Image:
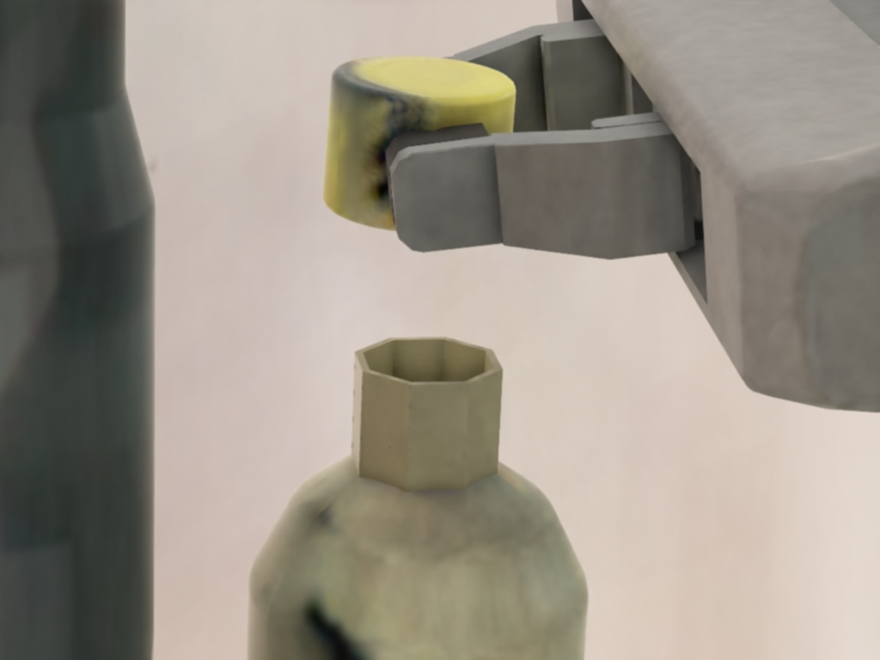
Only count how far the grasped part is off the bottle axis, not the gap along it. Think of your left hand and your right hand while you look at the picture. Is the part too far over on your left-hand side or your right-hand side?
It's too far over on the left-hand side.
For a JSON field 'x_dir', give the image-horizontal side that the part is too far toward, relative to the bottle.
left
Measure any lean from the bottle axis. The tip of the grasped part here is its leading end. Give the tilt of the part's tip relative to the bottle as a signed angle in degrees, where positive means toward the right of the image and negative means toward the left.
-1.9°
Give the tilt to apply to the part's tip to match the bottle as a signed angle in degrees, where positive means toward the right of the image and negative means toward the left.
+1.9°
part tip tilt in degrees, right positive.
-1.9
